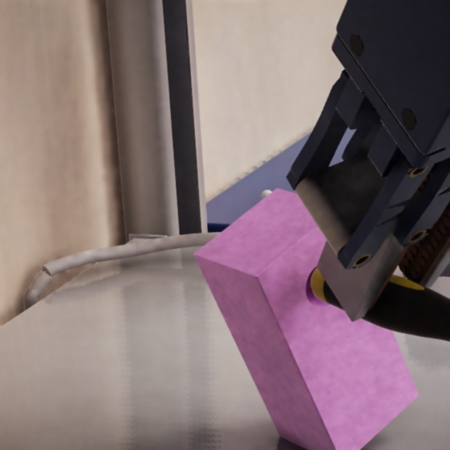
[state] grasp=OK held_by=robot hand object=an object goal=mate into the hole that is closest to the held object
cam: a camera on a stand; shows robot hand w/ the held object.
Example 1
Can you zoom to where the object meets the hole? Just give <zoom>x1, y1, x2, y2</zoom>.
<zoom>200, 180, 420, 400</zoom>
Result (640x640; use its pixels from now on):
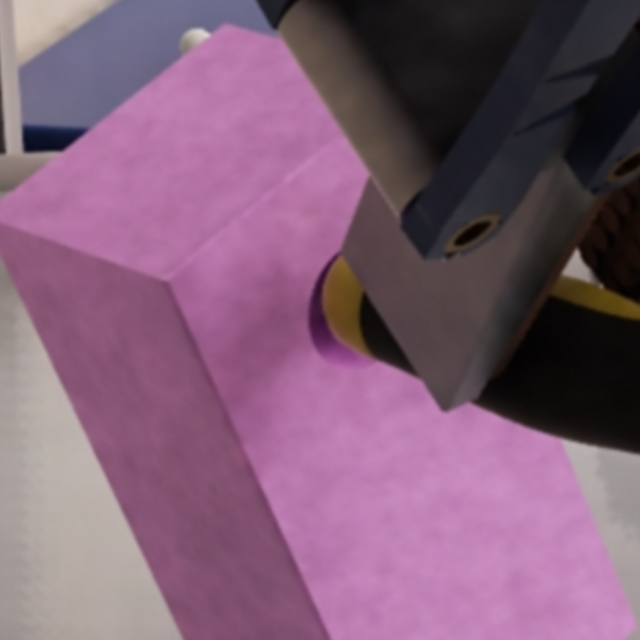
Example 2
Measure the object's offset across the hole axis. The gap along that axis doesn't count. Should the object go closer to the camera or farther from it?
Farther
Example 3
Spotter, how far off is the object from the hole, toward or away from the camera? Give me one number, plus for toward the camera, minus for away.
+7.4 mm
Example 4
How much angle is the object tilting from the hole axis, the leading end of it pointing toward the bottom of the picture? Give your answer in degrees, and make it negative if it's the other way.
0.6
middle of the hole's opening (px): [360, 305]
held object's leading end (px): [352, 288]
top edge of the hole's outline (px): [381, 242]
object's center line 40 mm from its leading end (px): [596, 367]
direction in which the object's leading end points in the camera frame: [-0.60, -0.18, 0.78]
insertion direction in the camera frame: [-0.59, -0.19, 0.78]
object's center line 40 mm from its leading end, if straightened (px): [593, 370]
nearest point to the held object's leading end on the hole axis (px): [393, 316]
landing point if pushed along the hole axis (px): [319, 277]
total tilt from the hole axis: 0.6°
